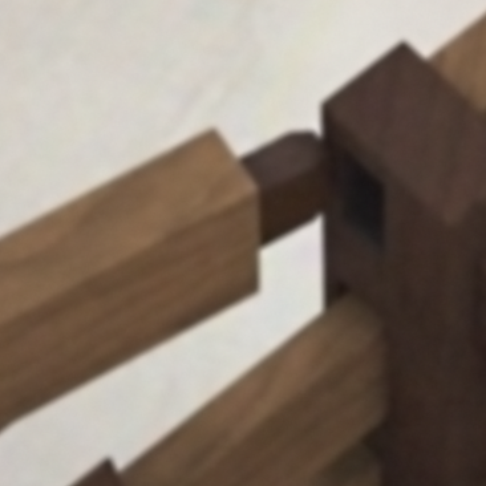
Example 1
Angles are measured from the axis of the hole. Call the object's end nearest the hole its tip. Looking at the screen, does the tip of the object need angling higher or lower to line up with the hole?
Higher

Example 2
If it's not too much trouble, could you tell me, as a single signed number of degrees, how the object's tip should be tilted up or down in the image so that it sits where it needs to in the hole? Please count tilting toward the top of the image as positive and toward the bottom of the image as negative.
+10°

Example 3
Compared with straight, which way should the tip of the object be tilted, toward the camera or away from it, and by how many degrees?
Away from the camera, 4°

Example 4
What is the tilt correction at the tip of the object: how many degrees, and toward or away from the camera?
4° away from the camera

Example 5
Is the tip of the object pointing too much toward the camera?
Yes

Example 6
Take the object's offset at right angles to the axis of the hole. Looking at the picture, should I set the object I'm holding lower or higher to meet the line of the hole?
lower

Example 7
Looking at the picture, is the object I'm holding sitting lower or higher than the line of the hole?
higher

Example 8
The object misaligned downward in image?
No
